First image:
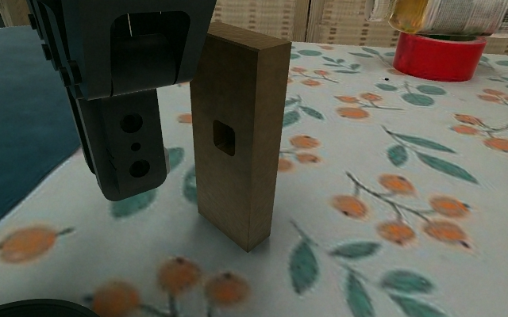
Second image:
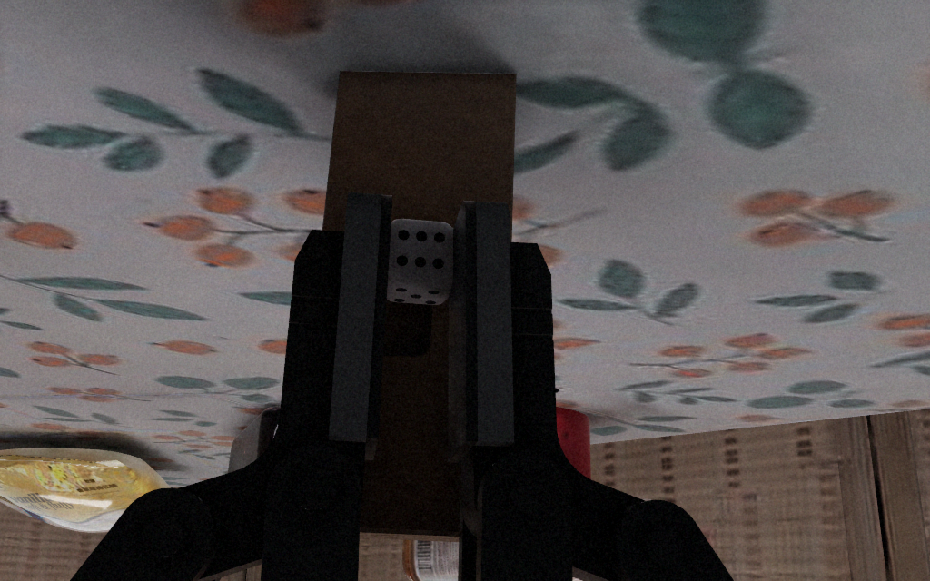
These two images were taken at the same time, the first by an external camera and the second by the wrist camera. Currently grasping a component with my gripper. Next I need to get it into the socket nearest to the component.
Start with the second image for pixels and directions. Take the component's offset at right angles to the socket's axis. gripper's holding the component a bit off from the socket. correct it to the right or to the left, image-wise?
to the left
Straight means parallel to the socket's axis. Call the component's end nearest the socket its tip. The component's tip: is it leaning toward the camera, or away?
away
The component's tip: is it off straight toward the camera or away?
Away, by 3°.
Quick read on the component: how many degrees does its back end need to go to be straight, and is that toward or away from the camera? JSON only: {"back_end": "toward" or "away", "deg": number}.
{"back_end": "away", "deg": 3}
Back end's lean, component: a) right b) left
a
